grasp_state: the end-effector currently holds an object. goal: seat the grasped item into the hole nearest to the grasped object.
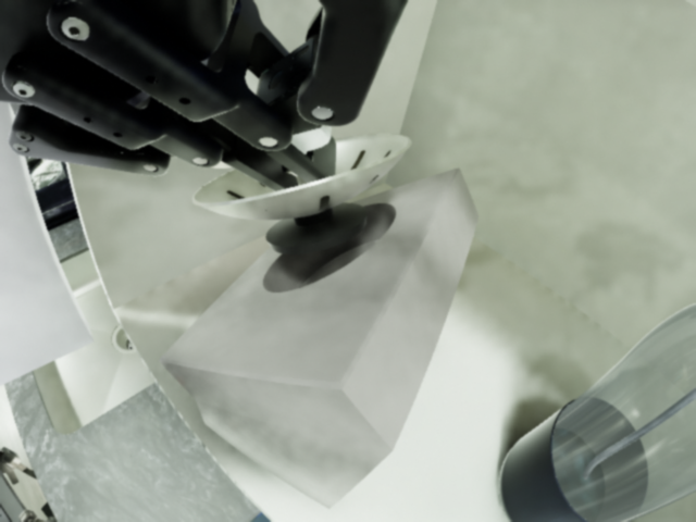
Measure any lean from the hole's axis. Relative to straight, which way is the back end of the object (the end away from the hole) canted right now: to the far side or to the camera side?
Camera side
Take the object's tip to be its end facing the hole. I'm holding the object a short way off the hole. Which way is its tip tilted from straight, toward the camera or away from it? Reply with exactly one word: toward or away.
away
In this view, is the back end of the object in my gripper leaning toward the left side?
No
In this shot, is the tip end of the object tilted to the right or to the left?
It's tilted to the left.
